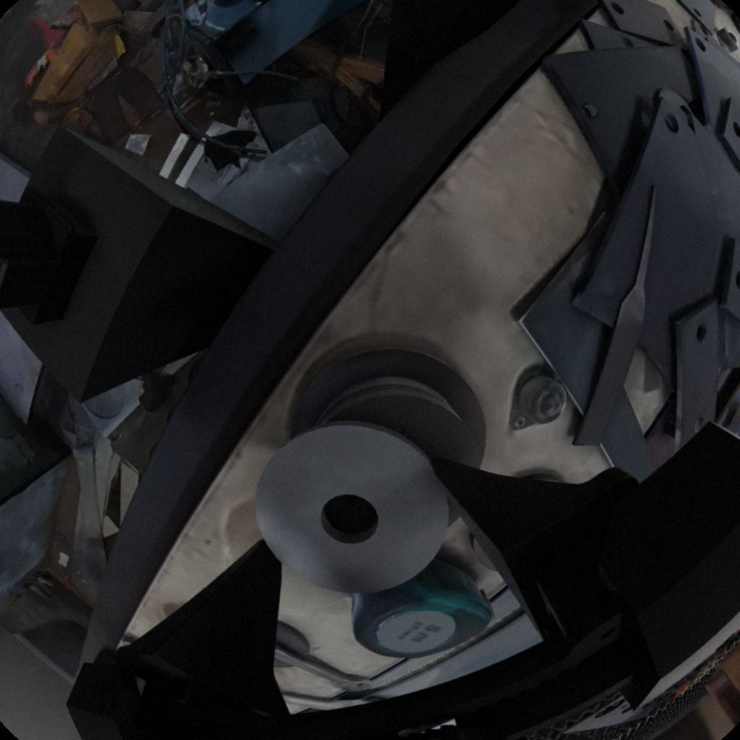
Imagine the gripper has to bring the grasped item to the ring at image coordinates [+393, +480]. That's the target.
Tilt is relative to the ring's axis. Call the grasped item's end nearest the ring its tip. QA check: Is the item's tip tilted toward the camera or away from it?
The tip is tilted 8° away from the camera.

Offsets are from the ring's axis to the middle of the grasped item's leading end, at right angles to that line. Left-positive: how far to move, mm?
-17.5 mm

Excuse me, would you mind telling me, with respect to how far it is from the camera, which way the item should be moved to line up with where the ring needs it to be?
Nearer the camera

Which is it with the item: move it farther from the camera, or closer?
Move it closer to the camera, 6.9 mm.

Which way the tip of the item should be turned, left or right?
It should be turned to the left.

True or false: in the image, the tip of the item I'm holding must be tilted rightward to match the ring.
False
